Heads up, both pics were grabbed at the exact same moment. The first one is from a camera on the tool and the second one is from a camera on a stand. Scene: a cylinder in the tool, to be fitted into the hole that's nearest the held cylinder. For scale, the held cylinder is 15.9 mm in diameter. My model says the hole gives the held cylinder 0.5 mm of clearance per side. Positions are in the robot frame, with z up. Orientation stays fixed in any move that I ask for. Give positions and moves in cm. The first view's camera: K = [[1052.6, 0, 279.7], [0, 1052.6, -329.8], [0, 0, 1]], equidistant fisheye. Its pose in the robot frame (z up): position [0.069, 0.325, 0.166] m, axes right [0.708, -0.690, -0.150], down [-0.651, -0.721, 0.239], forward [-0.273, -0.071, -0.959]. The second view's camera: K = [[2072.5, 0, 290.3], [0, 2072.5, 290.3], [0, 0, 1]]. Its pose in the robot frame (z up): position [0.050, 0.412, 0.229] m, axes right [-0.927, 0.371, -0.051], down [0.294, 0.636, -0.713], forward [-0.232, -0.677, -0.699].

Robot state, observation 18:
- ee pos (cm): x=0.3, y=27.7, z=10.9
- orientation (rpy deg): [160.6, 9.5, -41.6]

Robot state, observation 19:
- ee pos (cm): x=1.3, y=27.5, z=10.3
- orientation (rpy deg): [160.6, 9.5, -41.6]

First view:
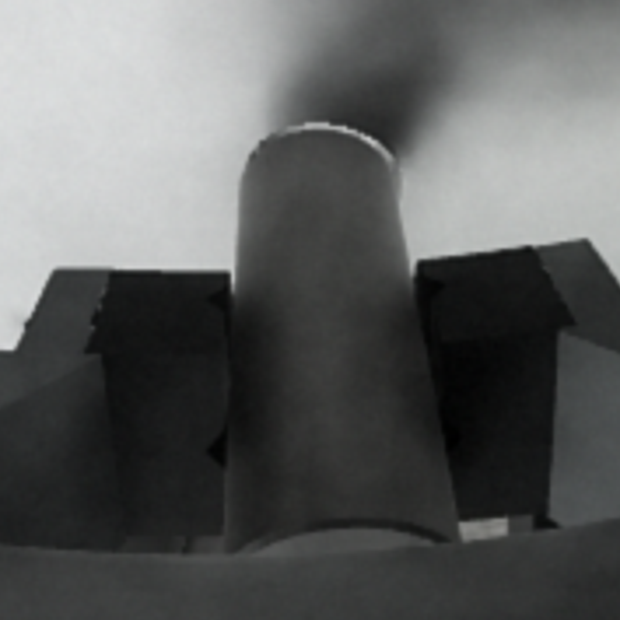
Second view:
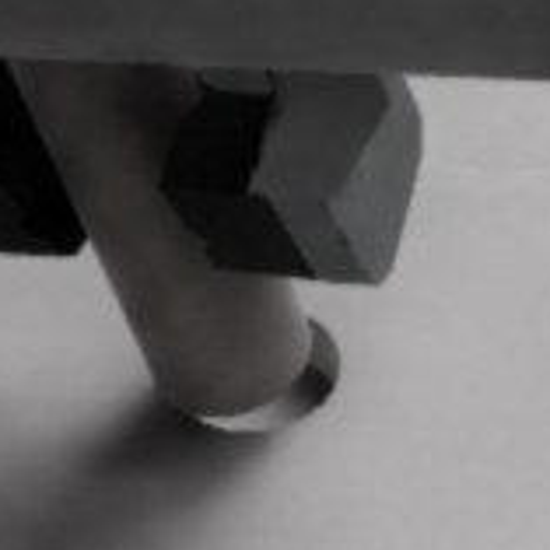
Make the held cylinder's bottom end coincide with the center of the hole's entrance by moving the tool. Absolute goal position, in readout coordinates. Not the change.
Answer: x=1.0, y=27.2, z=9.7

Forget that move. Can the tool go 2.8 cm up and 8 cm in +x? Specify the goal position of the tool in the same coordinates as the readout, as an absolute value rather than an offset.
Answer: x=9.3, y=27.5, z=13.1
